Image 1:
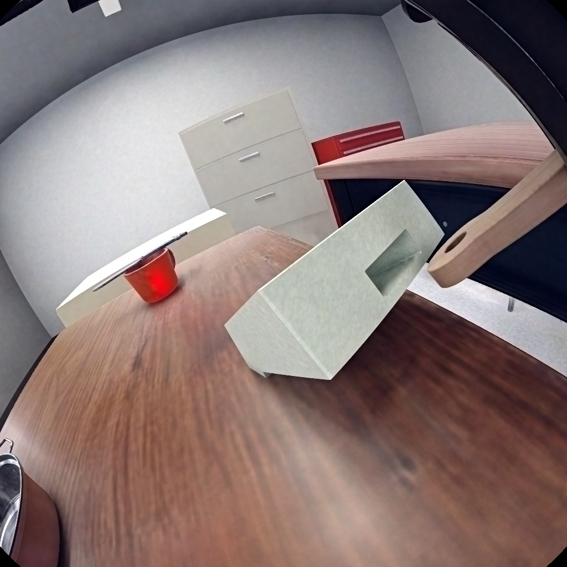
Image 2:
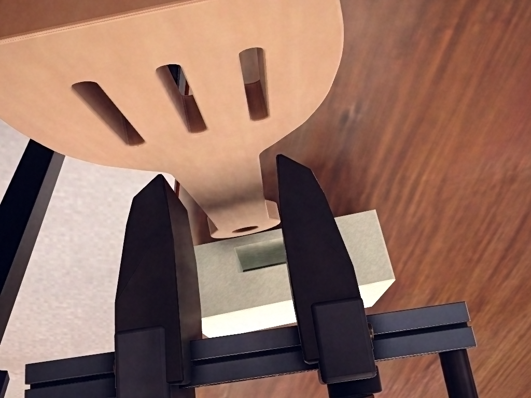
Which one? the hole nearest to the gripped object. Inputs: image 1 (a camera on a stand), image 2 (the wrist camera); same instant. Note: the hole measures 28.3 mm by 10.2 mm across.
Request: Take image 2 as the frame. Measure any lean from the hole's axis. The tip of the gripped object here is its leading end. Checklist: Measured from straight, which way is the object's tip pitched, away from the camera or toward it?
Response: The tip is pitched 9° away from the camera.
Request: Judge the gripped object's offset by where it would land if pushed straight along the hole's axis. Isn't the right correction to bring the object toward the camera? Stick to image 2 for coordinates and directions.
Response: Yes
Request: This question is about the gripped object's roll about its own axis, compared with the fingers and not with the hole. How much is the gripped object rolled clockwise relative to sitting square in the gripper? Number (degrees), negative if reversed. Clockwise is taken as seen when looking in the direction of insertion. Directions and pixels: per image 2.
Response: -4
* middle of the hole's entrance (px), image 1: (396, 260)
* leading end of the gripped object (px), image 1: (436, 269)
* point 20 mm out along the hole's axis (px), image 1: (443, 235)
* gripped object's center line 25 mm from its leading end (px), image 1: (492, 229)
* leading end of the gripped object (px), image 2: (246, 225)
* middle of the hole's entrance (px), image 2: (272, 252)
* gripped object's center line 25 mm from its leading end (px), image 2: (241, 214)
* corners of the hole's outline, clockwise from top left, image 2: (233, 247), (305, 232), (311, 258), (237, 273)
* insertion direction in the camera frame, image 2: [0.05, 0.34, 0.94]
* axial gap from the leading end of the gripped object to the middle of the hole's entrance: 6 mm
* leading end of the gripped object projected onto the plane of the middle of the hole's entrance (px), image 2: (247, 229)
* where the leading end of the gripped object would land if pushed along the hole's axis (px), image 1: (424, 274)
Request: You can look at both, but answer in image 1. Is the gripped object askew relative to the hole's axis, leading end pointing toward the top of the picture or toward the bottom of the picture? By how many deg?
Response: 8° down
